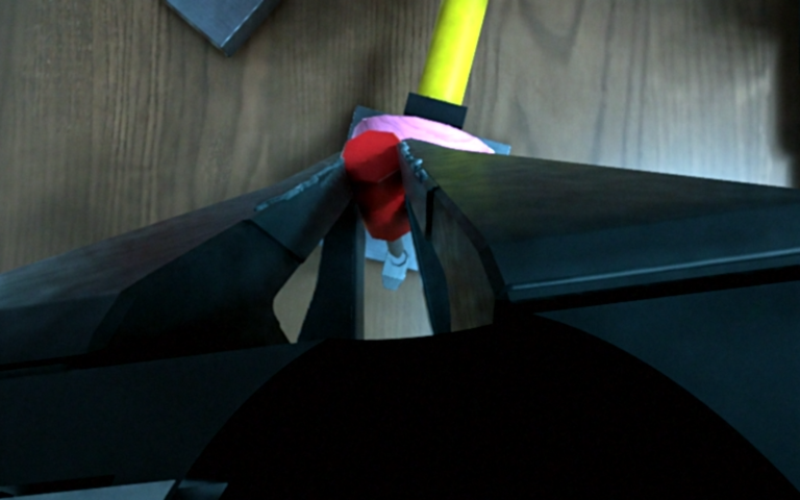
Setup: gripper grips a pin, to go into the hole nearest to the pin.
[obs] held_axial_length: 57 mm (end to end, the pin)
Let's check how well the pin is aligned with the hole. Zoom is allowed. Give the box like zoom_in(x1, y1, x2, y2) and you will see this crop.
zoom_in(350, 190, 460, 300)
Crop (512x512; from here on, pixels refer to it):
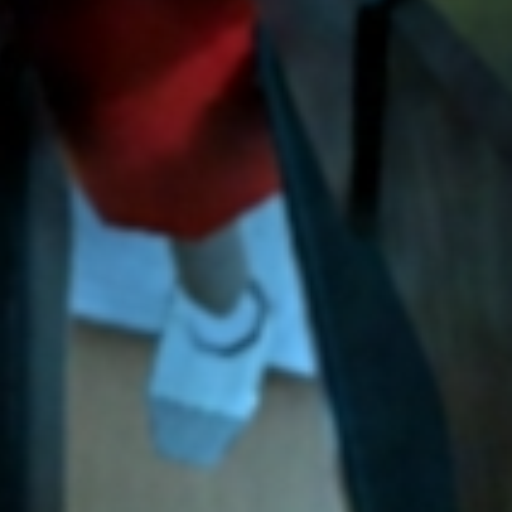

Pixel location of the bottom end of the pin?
[222, 306]

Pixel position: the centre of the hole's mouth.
[222, 310]

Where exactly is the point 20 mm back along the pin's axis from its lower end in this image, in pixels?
[193, 189]

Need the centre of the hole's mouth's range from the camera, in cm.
16.7 cm

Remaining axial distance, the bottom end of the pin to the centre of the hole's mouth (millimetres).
Hard to tell when looking along the axis: about 23 to 41 mm. A side view would settle it.

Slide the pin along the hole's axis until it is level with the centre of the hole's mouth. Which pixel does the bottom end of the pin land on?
[225, 314]

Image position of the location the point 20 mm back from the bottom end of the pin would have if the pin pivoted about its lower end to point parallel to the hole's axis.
[220, 298]

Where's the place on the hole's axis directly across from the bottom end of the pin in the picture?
[218, 300]

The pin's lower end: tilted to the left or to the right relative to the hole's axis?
right

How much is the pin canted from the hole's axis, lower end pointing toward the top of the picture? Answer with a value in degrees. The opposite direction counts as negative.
-22

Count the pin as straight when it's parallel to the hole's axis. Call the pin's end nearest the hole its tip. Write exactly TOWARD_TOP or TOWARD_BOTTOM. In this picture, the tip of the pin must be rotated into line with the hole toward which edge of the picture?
TOWARD_TOP
